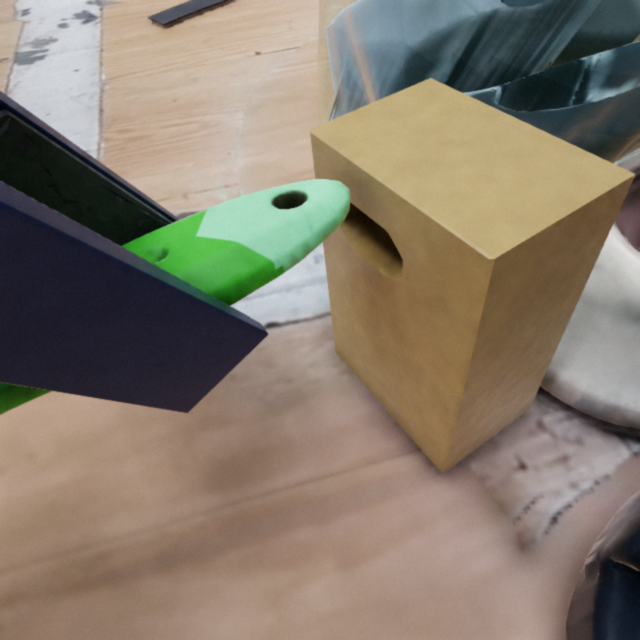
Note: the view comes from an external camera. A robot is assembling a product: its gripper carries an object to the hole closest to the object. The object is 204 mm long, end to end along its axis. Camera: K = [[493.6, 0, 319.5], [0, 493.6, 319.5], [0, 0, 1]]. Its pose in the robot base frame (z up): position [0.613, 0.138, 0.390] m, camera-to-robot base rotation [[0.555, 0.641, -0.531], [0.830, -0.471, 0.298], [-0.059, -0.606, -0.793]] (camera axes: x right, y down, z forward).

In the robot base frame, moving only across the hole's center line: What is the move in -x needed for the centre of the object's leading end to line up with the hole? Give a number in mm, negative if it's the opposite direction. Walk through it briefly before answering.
Move down in the image ≈ 14.0 mm, along [0.73, 0.00, -0.68]
Move away from the camera ≈ 10.0 mm, along [-0.68, 0.00, -0.73]
x: 14.0 × 0.73 + 10.0 × -0.68 = 3.4 mm
Final answer: -3.4
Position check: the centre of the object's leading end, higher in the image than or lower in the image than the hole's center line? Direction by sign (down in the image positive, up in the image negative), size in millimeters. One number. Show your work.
Leading end at (345, 191), hole at (368, 240)
Gap along the axis ≈ 4.8 mm
Pushed straight in, it lands at (360, 183)
Its miss has a component of 53.2 px up in the image
Scale that way ≈ 3.8 px/mm
Offset = 53.2 / 3.8 = 14.0 mm
Final answer: -14.0
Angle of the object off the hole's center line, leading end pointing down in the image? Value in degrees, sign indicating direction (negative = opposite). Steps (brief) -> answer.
Leading end at (345, 191)
30 mm back along its center line: (241, 242)
If it were straight, that would be at (241, 241)
The difference has a component of 1.0 px down in the image
At about 4.36 px/mm, that's 1.0 / 4.36 = 0.2 mm
Its back end leans asin(0.2 / 30) = 0° that way
Final answer: 0
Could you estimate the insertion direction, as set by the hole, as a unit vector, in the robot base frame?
[0.00, 1.00, 0.00]
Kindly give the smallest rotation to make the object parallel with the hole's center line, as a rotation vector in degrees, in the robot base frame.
[0, 0, 0]
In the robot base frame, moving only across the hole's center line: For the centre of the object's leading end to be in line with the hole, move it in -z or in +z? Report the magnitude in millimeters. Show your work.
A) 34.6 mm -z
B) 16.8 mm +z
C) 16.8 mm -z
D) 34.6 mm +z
Move down in the image ≈ 14.0 mm, along [0.73, 0.00, -0.68]
Move away from the camera ≈ 10.0 mm, along [-0.68, 0.00, -0.73]
z: 14.0 × -0.68 + 10.0 × -0.73 = -16.8 mm
Final answer: C
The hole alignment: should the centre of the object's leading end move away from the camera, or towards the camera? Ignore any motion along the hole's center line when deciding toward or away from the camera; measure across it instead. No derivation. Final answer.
Away
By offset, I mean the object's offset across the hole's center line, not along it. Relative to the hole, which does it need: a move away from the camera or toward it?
away
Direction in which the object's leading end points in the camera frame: [0.83, -0.48, 0.29]
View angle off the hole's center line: 63°
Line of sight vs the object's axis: 64°
